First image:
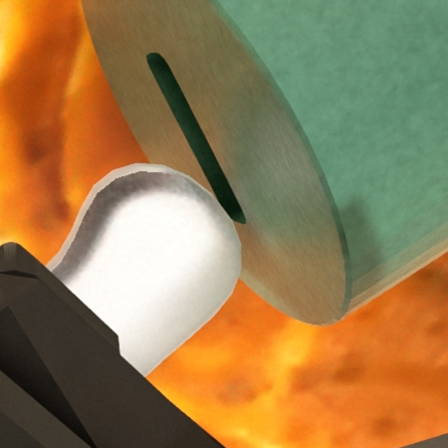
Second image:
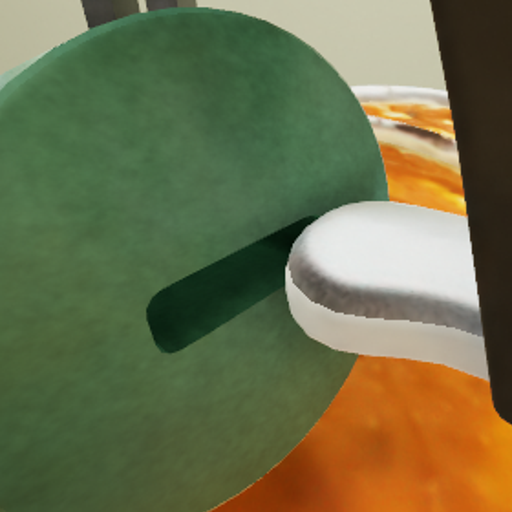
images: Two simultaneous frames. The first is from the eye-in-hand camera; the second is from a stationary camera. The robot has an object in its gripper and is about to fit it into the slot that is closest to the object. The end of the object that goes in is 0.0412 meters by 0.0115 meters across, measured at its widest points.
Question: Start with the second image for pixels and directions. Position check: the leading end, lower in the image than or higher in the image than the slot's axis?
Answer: higher

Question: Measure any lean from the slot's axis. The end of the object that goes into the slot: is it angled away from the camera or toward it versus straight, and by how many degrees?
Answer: Toward the camera, 15.9°

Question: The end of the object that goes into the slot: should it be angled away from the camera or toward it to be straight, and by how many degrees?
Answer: Away from the camera, 15.9°

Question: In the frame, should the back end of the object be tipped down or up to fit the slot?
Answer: up

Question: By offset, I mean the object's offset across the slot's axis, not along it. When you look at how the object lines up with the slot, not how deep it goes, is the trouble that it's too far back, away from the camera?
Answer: Yes
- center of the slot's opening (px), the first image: [197, 141]
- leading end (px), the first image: [218, 201]
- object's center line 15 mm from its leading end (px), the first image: [163, 245]
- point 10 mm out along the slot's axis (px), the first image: [158, 166]
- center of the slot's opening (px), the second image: [253, 274]
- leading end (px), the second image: [309, 239]
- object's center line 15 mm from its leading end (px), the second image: [372, 261]
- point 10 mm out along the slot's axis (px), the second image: [287, 287]
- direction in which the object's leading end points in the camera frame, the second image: [-0.86, -0.25, 0.45]
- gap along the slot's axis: 2.7 mm
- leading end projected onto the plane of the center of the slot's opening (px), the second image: [300, 236]
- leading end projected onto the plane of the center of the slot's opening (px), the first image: [228, 195]
